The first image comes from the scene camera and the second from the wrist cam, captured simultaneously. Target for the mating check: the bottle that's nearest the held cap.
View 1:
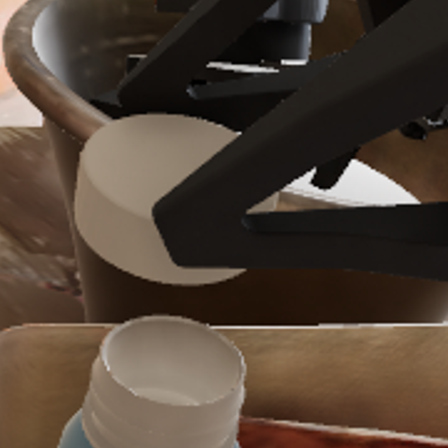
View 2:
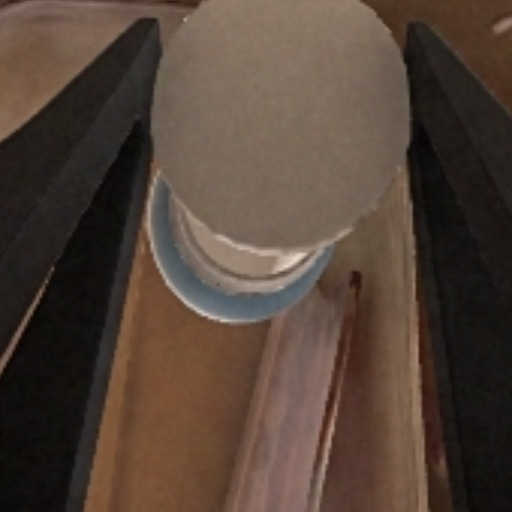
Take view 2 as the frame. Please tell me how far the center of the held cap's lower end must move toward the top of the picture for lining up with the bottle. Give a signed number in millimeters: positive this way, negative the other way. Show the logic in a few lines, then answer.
Bottom at [282, 115], bottle at [260, 186]
Gap along the axis ≈ 37.3 mm
Pushed straight on, it lands at [261, 152]
Its miss has a component of 34.5 px toward the top of the picture
Scale that way ≈ 5.19 px/mm
Offset = 34.5 / 5.19 = 6.6 mm
Final answer: -6.6
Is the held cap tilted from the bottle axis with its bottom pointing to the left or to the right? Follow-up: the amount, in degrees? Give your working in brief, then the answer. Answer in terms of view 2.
Bottom at [282, 115]
10 mm back along its center line: [282, 101]
If it were straight, that would be at [290, 102]
The difference has a component of 7.9 px to the left
At about 6.24 px/mm, that's 7.9 / 6.24 = 1.3 mm
Its top leans asin(1.3 / 10) = 7° that way, so its bottom points to the right
Final answer: right, 7 degrees
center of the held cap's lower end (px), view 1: [170, 219]
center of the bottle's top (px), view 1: [173, 357]
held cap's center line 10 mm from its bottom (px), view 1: [178, 181]
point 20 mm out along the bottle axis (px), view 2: [270, 173]
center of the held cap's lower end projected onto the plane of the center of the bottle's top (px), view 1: [145, 358]
